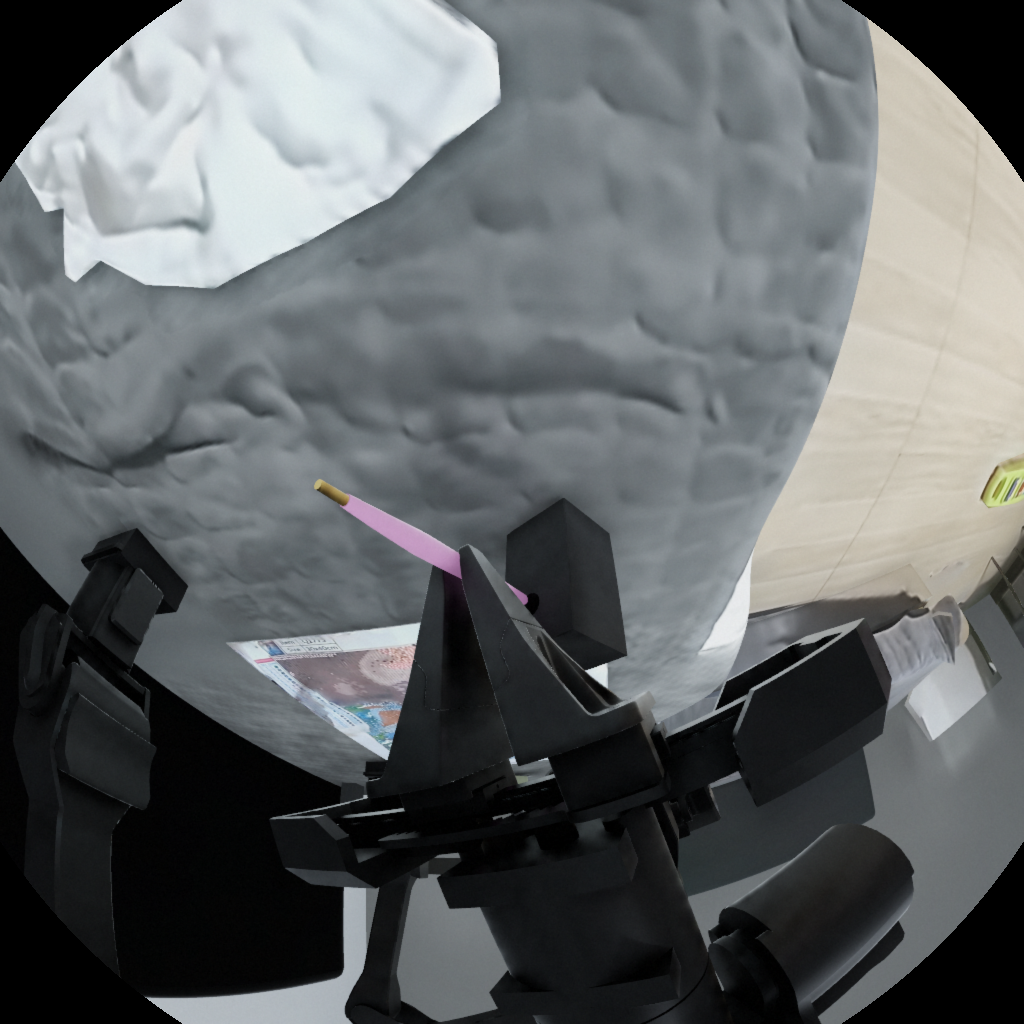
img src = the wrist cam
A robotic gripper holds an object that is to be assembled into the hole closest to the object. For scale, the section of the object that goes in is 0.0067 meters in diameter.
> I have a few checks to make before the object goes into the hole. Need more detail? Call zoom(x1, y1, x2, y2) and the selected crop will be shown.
zoom(490, 540, 590, 640)
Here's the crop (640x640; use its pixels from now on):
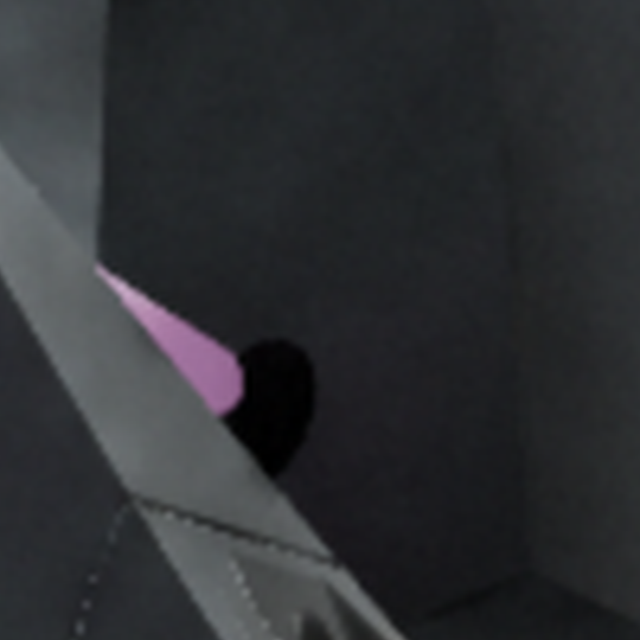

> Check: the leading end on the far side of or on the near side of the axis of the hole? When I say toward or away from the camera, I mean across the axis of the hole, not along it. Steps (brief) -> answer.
Leading end at (211, 384), hole at (253, 418)
Gap along the axis ≈ 2.0 mm
Pushed straight in, it lands at (230, 394)
Its miss has a component of 31.2 px to the far side
Scale that way ≈ 8.75 px/mm
Offset = 31.2 / 8.75 = 3.6 mm
Answer: Far side

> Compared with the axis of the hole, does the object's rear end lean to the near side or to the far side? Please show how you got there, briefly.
If it were straight, the object would be seen about 53° from end-on
It's seen about 25° from end-on
Its rear end leans 53 - 25 = 28° to the near side, so its leading end points to the far side
Answer: Near side

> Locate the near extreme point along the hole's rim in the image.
(302, 443)

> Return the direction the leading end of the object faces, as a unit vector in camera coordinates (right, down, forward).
[0.40, 0.38, 0.84]

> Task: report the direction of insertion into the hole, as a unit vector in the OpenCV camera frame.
[0.72, 0.49, 0.50]

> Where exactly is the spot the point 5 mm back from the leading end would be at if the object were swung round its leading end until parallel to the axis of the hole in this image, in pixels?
(160, 357)
